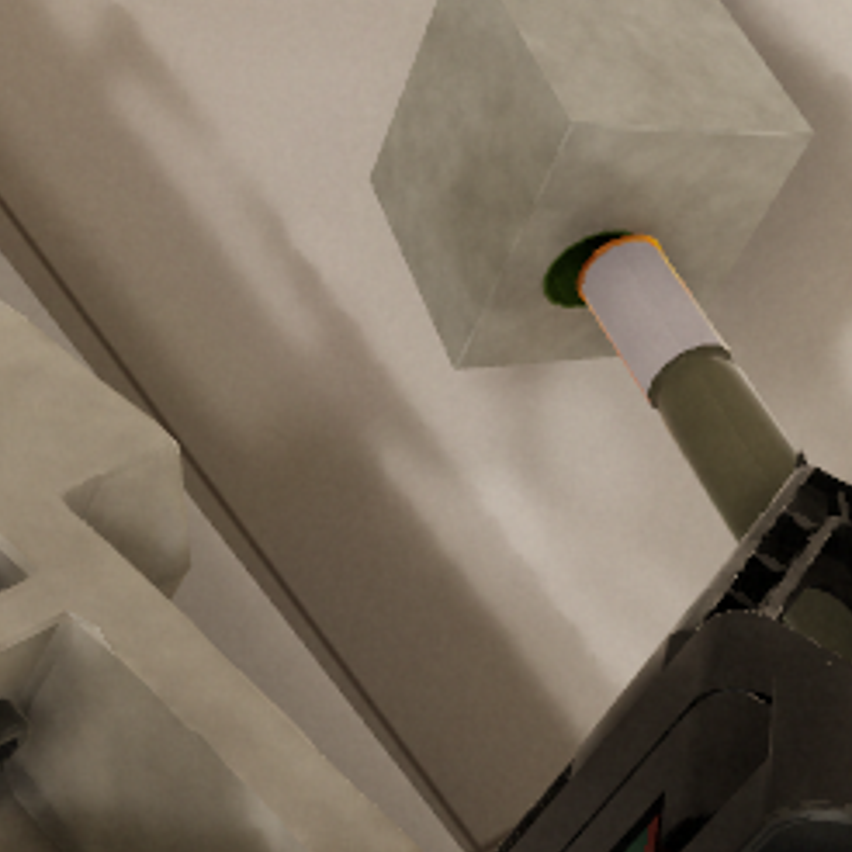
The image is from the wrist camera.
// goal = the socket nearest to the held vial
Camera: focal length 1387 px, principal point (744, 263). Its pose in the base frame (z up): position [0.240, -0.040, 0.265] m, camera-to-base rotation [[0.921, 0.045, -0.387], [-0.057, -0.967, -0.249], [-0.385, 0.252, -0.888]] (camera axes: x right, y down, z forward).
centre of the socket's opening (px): (594, 269)
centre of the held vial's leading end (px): (620, 270)
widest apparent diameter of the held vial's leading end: 95 px
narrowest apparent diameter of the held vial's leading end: 58 px
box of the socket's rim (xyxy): [546, 233, 642, 305]
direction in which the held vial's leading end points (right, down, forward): [-0.48, -0.65, 0.59]
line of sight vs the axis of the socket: 55 deg
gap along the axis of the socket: 1.7 mm
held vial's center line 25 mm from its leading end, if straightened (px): (684, 385)
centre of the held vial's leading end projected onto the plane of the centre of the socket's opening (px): (616, 263)
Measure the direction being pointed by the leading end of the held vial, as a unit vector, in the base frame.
[-0.70, 0.51, -0.50]
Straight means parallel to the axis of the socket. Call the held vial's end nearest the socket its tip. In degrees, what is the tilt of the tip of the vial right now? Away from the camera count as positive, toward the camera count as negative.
+4°
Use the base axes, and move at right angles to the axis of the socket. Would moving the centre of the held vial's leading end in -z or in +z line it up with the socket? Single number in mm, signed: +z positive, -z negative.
+2.9
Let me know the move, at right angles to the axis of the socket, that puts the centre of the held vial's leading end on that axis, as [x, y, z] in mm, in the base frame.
[-2.5, -0.5, 2.9]
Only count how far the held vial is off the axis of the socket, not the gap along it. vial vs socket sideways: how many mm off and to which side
3.6 mm, right
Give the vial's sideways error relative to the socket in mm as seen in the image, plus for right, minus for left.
+3.6 mm
